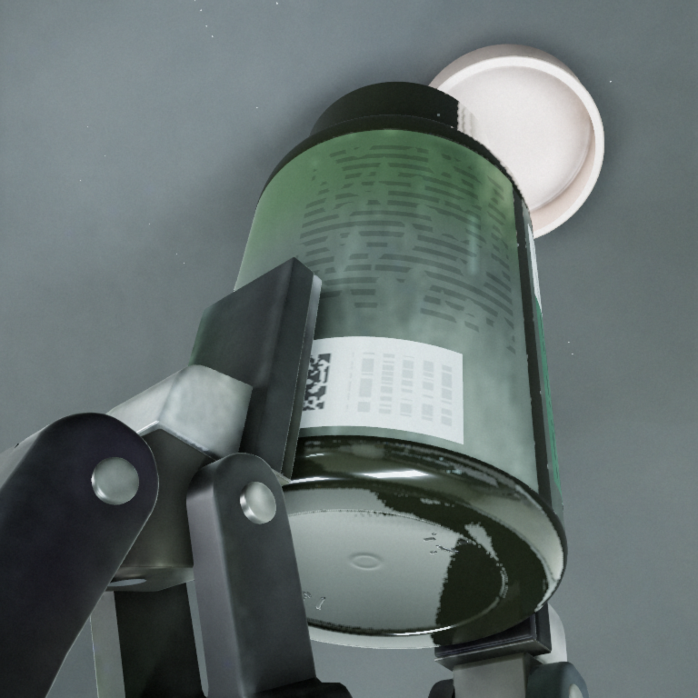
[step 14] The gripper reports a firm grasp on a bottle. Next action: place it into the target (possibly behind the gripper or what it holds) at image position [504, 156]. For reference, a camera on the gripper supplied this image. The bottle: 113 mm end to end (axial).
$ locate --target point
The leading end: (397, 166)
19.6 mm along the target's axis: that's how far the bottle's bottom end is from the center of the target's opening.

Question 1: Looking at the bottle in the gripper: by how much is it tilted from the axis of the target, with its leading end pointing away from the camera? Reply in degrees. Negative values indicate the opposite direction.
-14.4
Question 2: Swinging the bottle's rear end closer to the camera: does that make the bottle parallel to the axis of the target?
yes
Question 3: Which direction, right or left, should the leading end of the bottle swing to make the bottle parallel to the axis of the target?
left
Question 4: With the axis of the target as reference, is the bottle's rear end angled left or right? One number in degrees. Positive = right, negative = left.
-1.8
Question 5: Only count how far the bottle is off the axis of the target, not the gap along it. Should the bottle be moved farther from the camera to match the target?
Yes
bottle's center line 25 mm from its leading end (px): (392, 229)
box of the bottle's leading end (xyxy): [305, 80, 491, 238]
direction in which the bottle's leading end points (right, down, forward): [0.09, -0.74, 0.66]
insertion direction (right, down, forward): [0.09, -0.55, 0.83]
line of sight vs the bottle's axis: 34.9°
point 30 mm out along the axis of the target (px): (513, 198)
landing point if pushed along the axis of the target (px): (400, 141)
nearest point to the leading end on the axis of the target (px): (510, 183)
